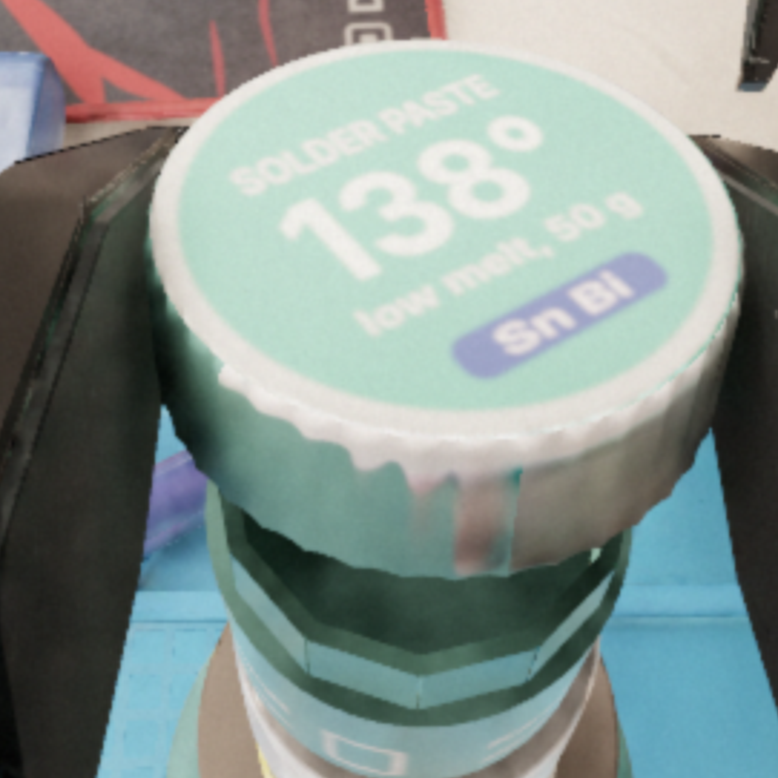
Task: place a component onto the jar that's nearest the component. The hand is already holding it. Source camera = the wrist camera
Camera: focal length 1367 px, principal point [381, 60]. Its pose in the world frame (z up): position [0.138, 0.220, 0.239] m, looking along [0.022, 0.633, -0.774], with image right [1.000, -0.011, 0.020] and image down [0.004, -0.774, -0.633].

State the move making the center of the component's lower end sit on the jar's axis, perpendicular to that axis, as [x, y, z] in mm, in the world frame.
[-0.2, -1.7, 0.0]

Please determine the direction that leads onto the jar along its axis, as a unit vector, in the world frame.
[0.00, 0.00, -1.00]

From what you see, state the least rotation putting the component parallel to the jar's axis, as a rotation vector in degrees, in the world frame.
[15, -1, 0]

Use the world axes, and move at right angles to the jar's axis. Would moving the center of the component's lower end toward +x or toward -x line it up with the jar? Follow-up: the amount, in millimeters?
0 mm

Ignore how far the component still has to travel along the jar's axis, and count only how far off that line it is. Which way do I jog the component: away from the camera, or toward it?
toward

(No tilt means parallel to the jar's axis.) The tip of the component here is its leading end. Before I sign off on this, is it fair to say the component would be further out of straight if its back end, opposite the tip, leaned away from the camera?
Yes

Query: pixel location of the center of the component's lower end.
[435, 336]

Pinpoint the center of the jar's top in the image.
[423, 451]

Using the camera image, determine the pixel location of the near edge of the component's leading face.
[407, 581]

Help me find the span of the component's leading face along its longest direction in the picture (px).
561 px

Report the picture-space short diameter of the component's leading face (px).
421 px

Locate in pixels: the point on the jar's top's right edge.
[637, 477]

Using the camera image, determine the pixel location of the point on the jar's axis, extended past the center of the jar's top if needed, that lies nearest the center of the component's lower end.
[433, 358]

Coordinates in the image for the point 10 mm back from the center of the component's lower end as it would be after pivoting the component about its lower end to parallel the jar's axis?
[443, 260]

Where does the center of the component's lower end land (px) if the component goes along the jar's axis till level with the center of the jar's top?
[425, 430]
